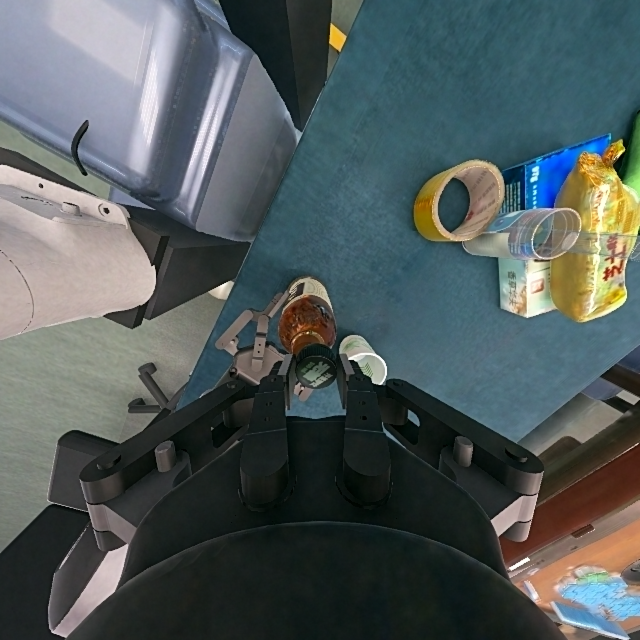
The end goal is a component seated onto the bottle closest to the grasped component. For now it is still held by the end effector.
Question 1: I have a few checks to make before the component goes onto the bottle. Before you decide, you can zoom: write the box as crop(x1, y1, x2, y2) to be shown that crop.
crop(270, 300, 370, 400)
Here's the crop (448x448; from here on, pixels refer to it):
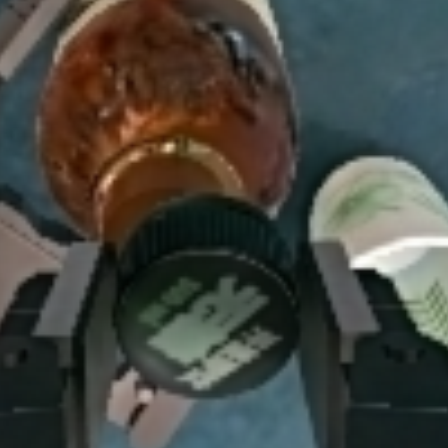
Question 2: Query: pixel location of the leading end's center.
[206, 269]
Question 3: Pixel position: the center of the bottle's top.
[166, 247]
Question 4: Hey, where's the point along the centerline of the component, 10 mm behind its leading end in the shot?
[206, 304]
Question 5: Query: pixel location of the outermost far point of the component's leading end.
[203, 341]
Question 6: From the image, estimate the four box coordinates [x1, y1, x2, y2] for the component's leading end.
[117, 192, 293, 341]
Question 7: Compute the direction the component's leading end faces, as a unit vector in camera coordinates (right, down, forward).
[-0.02, -0.40, 0.92]
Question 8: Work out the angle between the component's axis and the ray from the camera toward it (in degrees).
34.2°
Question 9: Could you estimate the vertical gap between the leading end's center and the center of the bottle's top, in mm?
15.8 mm
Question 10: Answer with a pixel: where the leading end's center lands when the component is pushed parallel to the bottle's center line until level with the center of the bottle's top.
[205, 225]
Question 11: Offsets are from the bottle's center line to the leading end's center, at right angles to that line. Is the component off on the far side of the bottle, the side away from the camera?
No
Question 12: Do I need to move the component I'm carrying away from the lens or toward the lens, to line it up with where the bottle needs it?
I need to move it away from the lens.
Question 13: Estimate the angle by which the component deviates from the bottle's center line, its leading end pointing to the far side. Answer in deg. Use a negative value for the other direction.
-2.2
